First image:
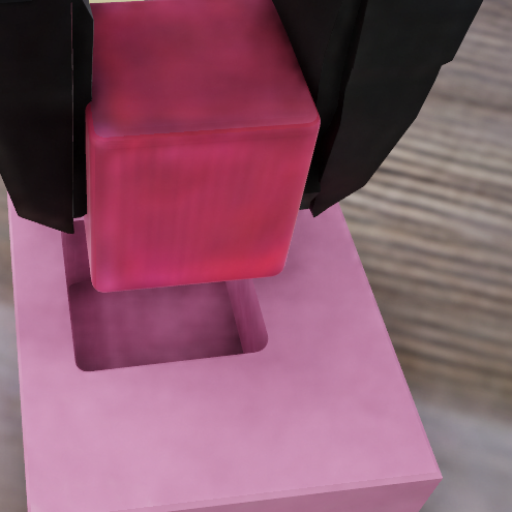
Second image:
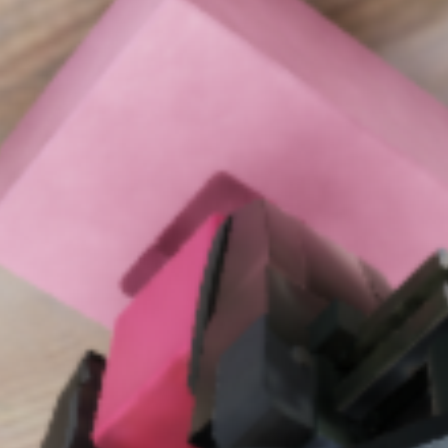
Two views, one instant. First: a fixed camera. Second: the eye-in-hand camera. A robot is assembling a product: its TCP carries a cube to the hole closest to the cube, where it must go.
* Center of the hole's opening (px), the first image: (160, 283)
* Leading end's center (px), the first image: (176, 216)
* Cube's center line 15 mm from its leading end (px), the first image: (182, 143)
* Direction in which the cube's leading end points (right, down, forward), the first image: [-0.04, 0.60, 0.80]
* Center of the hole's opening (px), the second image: (239, 276)
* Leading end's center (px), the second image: (235, 313)
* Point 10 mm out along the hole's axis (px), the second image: (239, 314)
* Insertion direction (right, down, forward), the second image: [0.00, -0.48, 0.88]
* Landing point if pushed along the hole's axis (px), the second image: (236, 262)
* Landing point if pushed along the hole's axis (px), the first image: (171, 271)

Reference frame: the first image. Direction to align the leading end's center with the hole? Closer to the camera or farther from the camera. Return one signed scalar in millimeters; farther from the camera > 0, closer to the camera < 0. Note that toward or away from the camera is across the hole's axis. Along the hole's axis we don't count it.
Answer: -3

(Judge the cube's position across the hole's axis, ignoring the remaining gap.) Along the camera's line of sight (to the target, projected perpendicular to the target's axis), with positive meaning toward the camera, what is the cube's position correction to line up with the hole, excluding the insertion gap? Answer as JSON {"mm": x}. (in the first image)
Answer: {"mm": 3}

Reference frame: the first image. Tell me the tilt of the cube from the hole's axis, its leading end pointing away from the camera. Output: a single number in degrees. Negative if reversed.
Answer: -1.4

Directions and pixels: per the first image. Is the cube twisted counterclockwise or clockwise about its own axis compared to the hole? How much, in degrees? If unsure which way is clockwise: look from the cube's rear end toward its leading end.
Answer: 0.6° clockwise
